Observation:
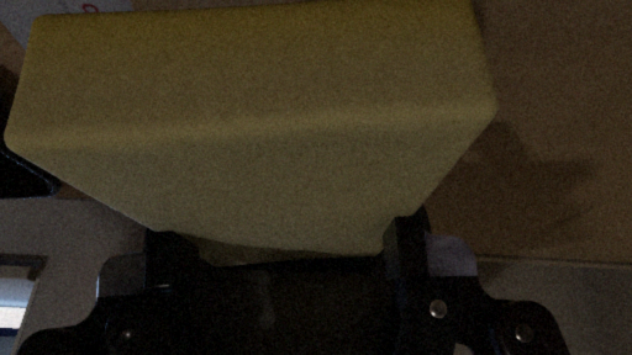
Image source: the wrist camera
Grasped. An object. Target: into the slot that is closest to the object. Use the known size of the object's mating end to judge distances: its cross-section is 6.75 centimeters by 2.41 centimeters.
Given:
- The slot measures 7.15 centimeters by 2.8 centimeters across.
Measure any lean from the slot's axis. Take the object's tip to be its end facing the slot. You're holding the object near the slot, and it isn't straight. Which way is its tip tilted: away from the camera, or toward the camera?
away

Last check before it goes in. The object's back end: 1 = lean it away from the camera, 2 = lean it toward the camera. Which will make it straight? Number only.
1

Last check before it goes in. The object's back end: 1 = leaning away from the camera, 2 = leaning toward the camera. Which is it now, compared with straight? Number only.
2

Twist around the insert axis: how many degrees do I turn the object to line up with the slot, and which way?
6°, clockwise

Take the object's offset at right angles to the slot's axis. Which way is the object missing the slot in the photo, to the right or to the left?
It's missing it to the right.
